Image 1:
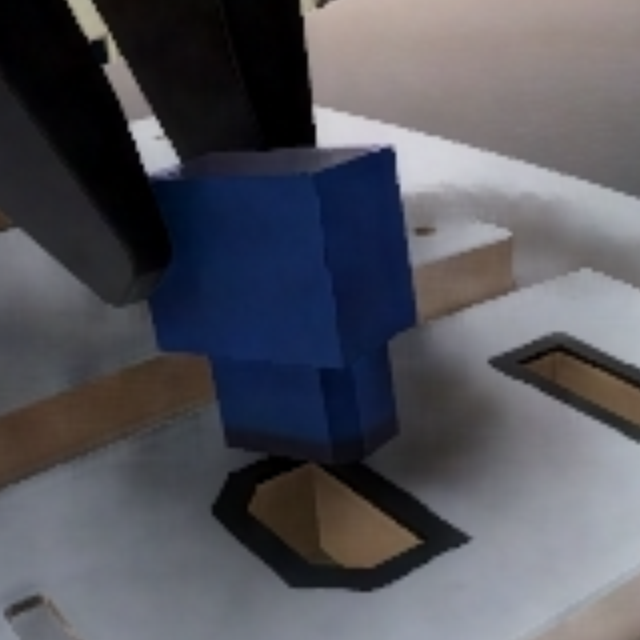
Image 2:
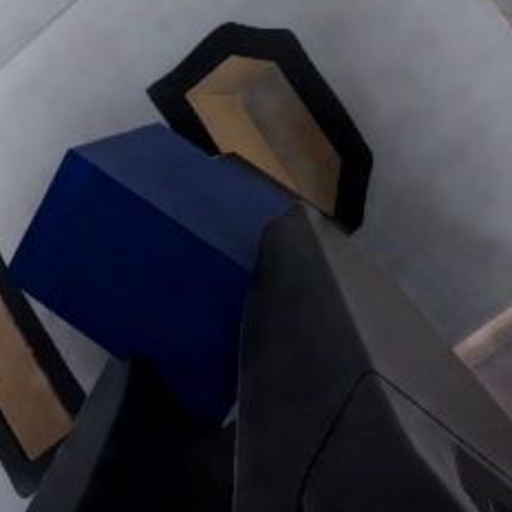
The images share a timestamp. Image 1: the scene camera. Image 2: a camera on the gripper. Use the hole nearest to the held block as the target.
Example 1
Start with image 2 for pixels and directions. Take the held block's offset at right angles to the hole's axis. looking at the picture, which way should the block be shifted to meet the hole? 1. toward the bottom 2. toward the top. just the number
2
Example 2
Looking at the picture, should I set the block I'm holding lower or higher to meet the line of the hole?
higher
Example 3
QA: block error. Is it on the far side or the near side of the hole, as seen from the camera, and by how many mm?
Near side, 1.0 mm
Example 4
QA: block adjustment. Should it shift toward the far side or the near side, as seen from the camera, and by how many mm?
Far side, 1.0 mm
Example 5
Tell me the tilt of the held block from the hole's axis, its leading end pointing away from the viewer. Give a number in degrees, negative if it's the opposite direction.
4
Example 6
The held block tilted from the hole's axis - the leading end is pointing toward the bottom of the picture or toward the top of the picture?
up
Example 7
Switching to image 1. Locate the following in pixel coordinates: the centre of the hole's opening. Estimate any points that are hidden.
(322, 513)
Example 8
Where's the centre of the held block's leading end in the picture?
(303, 438)
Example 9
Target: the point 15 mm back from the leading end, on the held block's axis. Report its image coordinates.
(277, 287)
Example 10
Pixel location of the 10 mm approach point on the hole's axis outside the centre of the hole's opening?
(313, 417)
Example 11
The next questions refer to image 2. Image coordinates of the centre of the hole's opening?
(268, 142)
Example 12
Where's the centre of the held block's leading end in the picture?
(269, 225)
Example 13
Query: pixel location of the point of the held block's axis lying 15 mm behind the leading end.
(204, 258)
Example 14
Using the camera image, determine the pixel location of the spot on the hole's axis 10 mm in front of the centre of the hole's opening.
(219, 144)
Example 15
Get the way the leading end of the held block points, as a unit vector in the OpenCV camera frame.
[0.32, -0.10, 0.94]
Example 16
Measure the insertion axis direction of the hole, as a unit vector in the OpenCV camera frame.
[0.39, 0.01, 0.92]
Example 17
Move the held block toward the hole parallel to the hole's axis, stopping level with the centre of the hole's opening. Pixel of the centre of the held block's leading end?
(286, 222)
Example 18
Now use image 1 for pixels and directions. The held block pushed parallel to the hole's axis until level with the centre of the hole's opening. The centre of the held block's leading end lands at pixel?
(306, 469)
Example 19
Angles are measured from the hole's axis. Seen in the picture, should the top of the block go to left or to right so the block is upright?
right
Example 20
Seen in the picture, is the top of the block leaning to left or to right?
left
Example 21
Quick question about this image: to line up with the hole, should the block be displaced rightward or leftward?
It should be displaced rightward.
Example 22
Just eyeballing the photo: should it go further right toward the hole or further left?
It should go further right.
